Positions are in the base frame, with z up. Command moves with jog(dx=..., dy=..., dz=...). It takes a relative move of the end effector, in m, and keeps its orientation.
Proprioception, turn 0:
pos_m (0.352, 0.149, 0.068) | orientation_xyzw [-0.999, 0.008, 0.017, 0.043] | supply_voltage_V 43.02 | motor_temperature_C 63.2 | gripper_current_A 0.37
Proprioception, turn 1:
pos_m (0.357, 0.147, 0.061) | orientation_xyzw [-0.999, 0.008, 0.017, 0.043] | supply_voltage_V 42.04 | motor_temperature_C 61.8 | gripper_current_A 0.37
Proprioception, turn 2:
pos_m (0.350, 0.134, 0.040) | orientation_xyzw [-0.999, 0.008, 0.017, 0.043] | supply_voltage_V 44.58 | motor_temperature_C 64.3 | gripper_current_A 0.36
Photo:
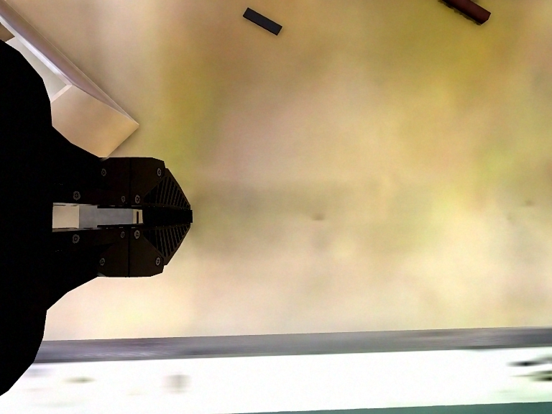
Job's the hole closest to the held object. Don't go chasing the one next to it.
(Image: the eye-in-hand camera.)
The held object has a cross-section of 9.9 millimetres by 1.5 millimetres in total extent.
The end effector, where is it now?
(0.350, 0.134, 0.040)
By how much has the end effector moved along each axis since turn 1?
(-0.007, -0.013, -0.021)
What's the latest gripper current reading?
0.36 A
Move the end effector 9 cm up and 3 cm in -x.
jog(dx=-0.030, dy=0.000, dz=0.090)
